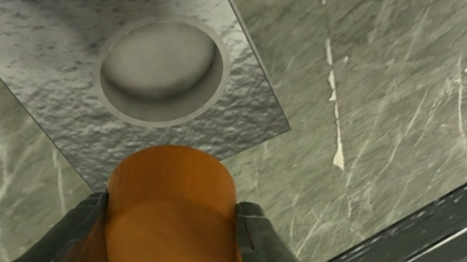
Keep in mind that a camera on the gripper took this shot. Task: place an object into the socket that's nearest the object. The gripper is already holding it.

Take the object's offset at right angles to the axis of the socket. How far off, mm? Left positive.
3.6 mm
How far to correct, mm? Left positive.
-3.6 mm
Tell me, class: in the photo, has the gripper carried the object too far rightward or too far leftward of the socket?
It has carried it too far leftward.
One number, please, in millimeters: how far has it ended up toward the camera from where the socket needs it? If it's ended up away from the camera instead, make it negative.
-7.0 mm
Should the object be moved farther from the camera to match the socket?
No
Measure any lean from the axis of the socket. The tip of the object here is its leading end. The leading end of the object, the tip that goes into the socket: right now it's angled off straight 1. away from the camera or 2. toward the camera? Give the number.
1
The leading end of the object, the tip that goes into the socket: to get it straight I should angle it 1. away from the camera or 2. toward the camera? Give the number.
2
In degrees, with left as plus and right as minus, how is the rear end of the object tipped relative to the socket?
+8.2°
